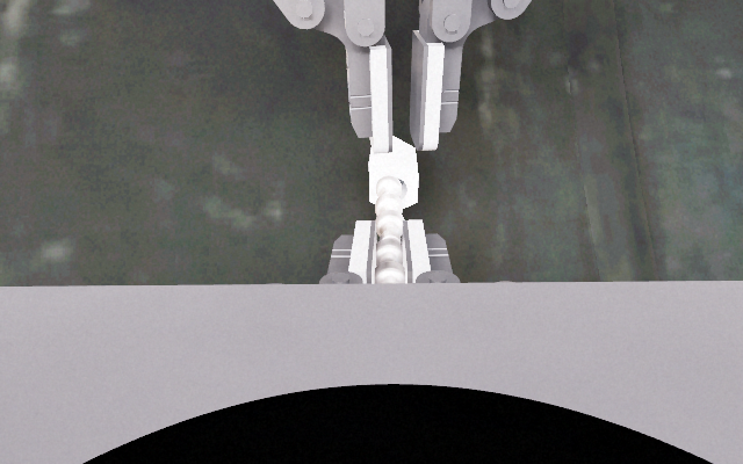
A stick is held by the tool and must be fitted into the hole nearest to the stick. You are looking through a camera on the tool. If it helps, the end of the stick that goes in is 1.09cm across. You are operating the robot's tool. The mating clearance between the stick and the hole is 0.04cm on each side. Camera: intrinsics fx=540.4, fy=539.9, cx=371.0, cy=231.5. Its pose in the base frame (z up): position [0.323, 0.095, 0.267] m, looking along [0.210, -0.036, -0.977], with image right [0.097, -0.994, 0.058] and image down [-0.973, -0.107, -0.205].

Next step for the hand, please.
Shift the stick 2.1 mm right and 2.7 mm away from the camera. Then guide it straight in.
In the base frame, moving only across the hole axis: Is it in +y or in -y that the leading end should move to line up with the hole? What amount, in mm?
-y, 2.4 mm
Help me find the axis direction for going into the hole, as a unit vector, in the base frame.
[0.68, 0.00, -0.73]
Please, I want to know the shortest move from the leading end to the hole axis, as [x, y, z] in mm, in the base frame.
[-1.7, -2.4, -1.6]
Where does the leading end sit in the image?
(388, 186)
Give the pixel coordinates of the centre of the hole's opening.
(393, 189)
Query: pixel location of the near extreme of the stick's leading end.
(388, 174)
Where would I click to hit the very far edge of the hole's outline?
(393, 202)
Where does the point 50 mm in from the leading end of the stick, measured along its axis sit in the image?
(389, 251)
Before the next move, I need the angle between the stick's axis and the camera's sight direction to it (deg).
27 degrees
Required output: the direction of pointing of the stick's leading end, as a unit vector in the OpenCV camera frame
[0.02, -0.52, 0.85]
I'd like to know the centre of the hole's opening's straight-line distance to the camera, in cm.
23.3 cm
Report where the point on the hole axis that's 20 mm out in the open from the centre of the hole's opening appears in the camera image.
(394, 212)
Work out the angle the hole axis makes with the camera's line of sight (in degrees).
27 degrees
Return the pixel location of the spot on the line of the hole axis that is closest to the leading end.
(393, 192)
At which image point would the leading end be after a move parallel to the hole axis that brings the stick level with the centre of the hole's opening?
(388, 184)
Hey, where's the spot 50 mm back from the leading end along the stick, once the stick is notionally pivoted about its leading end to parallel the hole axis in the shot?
(389, 250)
